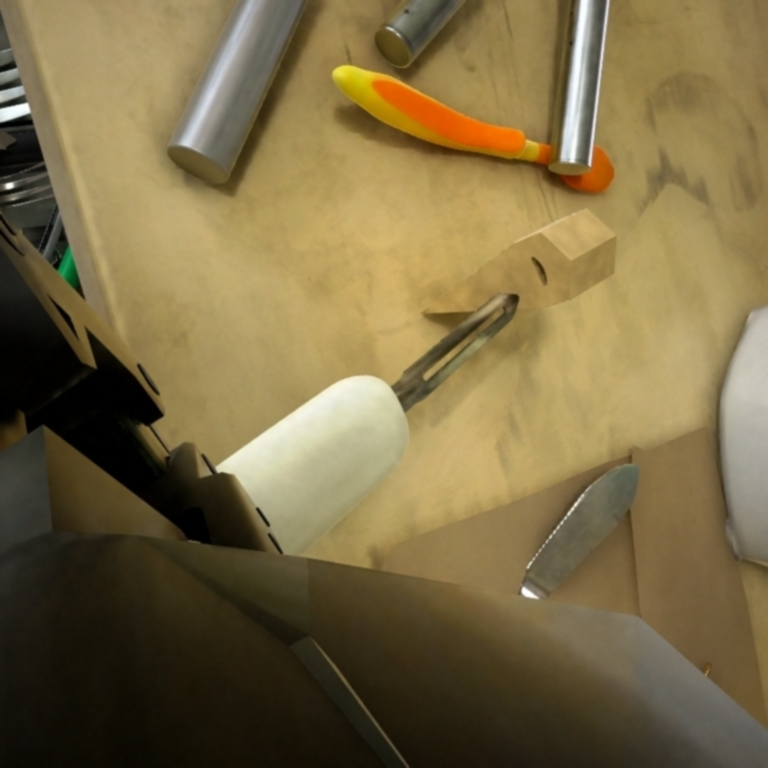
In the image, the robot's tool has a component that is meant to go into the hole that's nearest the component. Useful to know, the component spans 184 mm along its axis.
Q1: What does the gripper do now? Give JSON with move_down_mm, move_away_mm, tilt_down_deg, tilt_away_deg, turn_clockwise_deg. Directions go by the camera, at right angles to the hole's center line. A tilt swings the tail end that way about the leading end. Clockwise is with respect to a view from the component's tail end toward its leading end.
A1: {"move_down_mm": -3.5, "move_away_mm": -7.3, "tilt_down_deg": -6, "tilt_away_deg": 6, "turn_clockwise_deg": 0}
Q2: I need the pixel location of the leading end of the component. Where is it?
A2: (518, 296)
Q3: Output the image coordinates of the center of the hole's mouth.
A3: (540, 271)
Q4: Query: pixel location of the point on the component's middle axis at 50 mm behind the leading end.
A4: (426, 370)
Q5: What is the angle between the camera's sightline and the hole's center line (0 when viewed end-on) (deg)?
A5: 44.7 degrees
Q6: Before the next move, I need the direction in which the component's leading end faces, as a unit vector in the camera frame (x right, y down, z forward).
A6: [0.63, -0.49, 0.60]
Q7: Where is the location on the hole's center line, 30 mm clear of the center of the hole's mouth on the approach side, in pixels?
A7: (477, 306)
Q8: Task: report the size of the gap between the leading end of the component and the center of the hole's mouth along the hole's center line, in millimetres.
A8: 6.9 mm
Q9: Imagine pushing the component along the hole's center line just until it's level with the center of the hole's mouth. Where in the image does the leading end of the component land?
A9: (531, 288)
